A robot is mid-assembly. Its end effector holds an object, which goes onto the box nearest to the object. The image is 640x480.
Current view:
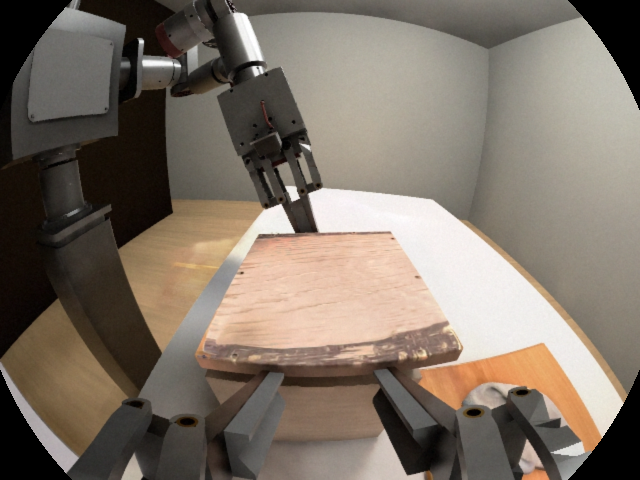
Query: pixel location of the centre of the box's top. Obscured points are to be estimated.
(313, 303)
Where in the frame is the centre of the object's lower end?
(327, 286)
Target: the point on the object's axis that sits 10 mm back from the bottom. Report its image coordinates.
(326, 276)
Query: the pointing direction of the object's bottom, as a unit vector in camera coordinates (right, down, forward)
[0.03, 0.91, 0.41]
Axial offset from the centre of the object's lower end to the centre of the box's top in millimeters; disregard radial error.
27 mm
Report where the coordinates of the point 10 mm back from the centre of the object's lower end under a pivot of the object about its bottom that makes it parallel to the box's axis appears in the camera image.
(328, 276)
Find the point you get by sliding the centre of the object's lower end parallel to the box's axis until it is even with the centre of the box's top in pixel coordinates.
(324, 311)
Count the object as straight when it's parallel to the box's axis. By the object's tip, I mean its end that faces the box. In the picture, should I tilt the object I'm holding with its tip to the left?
Yes
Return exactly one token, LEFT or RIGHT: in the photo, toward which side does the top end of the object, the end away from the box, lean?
LEFT
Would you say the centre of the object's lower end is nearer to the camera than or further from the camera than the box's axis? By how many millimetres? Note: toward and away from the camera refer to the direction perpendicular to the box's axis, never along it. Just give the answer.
9 mm nearer
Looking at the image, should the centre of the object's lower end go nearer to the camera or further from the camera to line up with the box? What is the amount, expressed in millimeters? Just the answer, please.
9 mm further
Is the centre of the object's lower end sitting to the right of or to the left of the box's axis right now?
right
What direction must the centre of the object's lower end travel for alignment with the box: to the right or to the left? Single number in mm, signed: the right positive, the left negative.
-10
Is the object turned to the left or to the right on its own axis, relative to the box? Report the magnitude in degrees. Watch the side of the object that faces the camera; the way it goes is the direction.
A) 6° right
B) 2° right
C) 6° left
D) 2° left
D
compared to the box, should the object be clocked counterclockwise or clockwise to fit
counterclockwise
